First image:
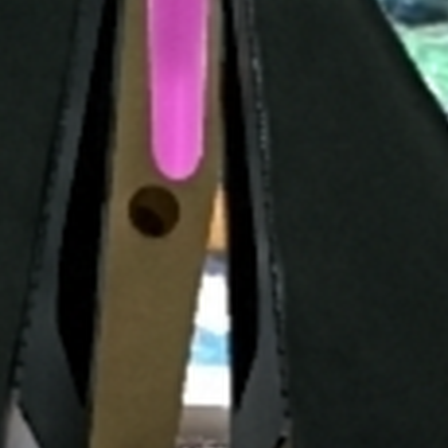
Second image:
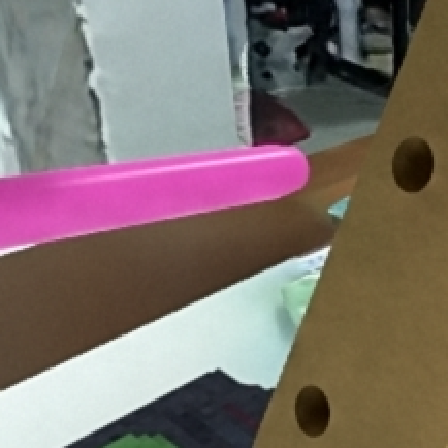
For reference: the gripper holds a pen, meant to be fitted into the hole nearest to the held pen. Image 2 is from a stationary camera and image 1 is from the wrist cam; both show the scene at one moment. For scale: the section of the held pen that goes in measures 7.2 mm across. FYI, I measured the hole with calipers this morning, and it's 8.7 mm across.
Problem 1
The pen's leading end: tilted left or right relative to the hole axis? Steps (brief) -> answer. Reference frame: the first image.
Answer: Leading end at [177, 160]
30 mm back along its center line: [177, 73]
If it were straight, that would be at [216, 103]
The difference has a component of 37.8 px left
At about 7.39 px/mm, that's 37.8 / 7.39 = 5.1 mm
Its tail end leans asin(5.1 / 30) = 10° that way, so its leading end points right
So: Right
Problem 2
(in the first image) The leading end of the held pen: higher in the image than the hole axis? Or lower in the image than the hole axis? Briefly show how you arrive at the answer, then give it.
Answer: Leading end at [177, 160], hole at [154, 210]
Gap along the axis ≈ 24.0 mm
Pushed straight in, it lands at [152, 196]
Its miss has a component of 14.3 px toward the top of the picture
Scale that way ≈ 6.03 px/mm
Offset = 14.3 / 6.03 = 2.4 mm
So: Higher
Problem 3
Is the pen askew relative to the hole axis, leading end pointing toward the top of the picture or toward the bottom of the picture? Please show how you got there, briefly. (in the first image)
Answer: Leading end at [177, 160]
30 mm back along its center line: [177, 73]
If it were straight, that would be at [216, 103]
The difference has a component of 29.0 px toward the top of the picture
At about 7.24 px/mm, that's 29.0 / 7.24 = 4.0 mm
Its tail end leans asin(4.0 / 30) = 8° that way, so its leading end points toward the bottom of the picture
So: Down
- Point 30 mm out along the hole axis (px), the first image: [186, 165]
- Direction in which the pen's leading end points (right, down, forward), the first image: [-0.01, 0.55, 0.83]
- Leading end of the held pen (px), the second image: [291, 168]
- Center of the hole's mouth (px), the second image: [412, 164]
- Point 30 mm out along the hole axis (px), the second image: [259, 147]
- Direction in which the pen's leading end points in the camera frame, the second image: [0.53, -0.16, 0.83]
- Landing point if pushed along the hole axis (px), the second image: [410, 179]
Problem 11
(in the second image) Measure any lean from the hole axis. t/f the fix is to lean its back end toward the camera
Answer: false
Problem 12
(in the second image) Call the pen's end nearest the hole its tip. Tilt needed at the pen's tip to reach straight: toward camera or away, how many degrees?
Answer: Toward, 8°
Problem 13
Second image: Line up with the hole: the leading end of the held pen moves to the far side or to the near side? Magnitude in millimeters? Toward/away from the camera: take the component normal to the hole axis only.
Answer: Near side, 0.2 mm
